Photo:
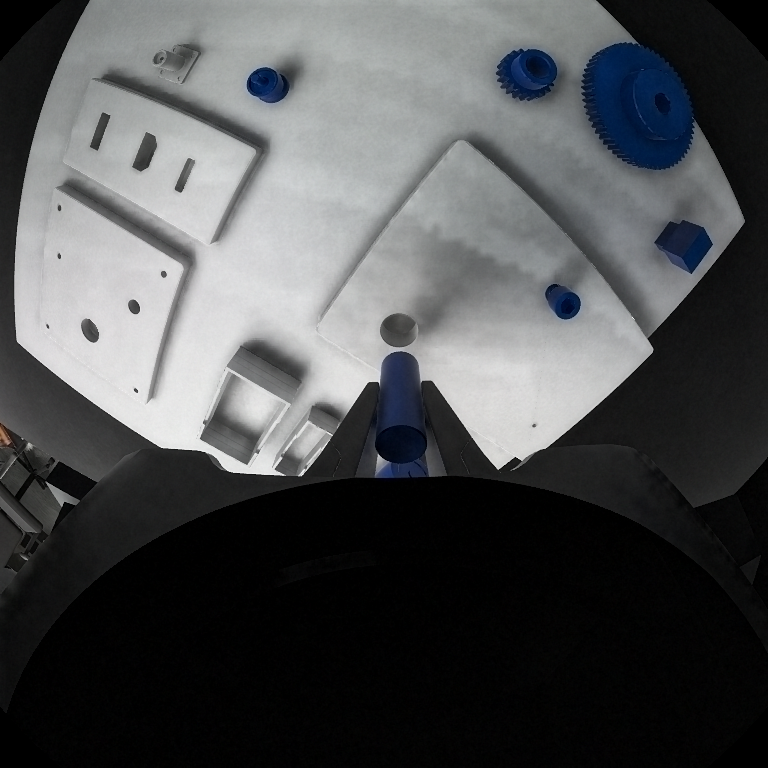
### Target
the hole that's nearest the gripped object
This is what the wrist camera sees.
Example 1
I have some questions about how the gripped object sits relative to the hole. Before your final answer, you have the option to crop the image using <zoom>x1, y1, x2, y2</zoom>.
<zoom>300, 260, 500, 460</zoom>
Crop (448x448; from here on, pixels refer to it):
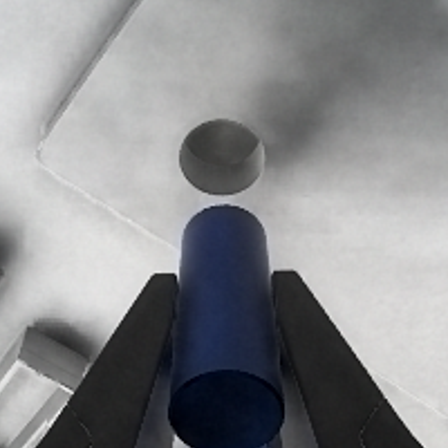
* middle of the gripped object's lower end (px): (224, 241)
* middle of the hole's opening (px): (222, 158)
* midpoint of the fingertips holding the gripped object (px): (217, 294)
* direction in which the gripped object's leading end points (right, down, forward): [0.03, -0.53, 0.85]
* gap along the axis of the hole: 15 mm
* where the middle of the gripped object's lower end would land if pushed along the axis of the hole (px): (223, 201)
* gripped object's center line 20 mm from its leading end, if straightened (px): (224, 305)

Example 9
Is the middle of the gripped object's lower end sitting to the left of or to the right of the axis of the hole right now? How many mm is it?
0 mm

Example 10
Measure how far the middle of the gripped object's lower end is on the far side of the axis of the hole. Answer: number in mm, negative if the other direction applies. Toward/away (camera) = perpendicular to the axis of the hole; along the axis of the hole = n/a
10

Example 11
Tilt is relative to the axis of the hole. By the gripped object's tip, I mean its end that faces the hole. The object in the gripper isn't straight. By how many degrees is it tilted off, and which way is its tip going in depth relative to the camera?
3°, tip away from the camera

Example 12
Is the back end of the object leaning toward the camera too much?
Yes
